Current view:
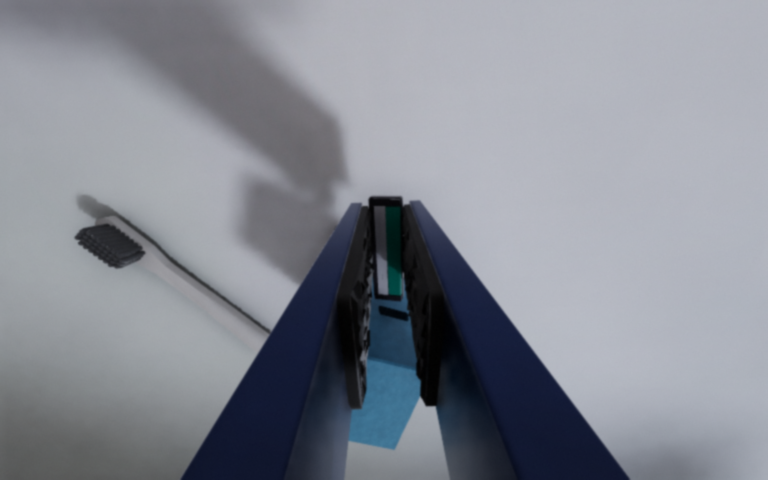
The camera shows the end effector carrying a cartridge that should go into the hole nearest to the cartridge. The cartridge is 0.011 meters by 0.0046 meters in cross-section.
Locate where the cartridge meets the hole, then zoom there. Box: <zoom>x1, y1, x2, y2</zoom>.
<zoom>310, 240, 500, 430</zoom>
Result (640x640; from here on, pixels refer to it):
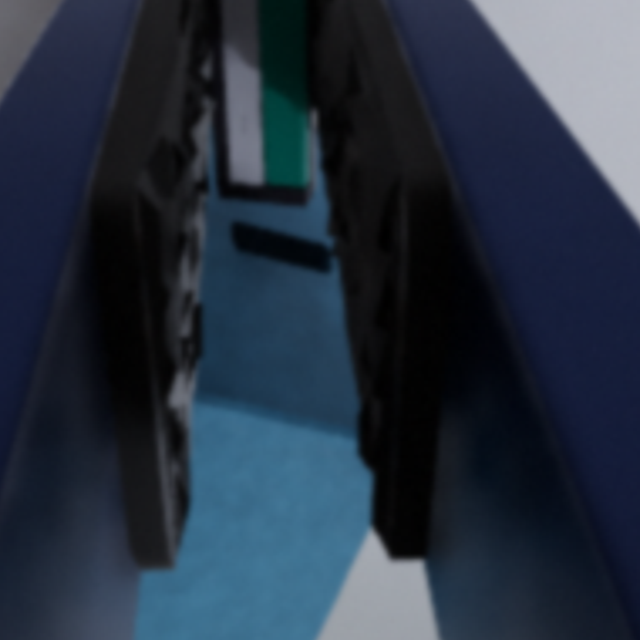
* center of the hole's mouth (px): (281, 247)
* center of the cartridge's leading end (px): (265, 193)
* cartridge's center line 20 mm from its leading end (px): (259, 30)
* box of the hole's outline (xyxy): [230, 221, 332, 274]
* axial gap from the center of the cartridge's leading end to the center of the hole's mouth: 6.5 mm
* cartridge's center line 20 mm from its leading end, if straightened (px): (325, 33)
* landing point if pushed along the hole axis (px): (247, 241)
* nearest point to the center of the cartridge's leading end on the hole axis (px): (300, 199)

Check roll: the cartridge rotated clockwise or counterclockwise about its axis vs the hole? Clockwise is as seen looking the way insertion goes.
clockwise

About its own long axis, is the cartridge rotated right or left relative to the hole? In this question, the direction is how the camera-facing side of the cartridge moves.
left

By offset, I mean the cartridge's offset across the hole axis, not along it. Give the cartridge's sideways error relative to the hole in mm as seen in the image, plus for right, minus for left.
-3.9 mm

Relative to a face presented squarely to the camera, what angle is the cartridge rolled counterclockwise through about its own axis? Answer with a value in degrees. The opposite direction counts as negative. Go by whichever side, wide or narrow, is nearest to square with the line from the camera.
-13

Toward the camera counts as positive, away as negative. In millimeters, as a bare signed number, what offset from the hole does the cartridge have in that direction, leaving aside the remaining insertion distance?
1.8

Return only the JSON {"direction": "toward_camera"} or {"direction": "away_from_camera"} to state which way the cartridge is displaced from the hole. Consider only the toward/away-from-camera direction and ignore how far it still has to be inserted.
{"direction": "toward_camera"}

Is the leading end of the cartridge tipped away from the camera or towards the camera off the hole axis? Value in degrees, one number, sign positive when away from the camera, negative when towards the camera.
9
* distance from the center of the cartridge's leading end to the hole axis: 4.3 mm
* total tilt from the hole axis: 21 deg
